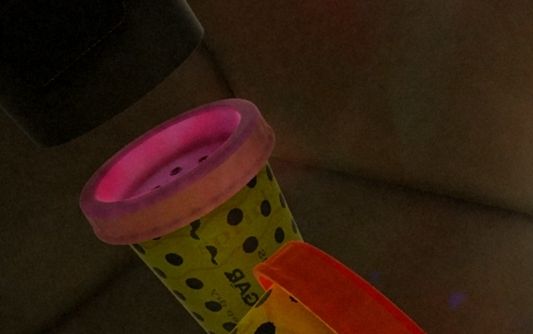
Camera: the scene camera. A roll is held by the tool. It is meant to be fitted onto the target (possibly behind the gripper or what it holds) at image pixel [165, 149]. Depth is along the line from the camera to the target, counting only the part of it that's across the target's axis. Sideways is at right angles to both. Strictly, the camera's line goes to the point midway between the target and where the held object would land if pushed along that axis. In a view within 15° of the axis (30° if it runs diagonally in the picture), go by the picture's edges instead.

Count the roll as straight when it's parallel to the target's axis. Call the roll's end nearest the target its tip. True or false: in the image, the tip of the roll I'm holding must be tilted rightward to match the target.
False
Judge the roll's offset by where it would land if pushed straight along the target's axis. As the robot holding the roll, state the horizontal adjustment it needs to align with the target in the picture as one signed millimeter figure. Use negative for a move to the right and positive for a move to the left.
-0.8 mm
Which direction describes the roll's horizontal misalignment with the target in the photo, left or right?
Left
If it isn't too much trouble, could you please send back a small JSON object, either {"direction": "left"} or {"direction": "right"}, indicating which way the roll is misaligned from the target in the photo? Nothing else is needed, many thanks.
{"direction": "left"}
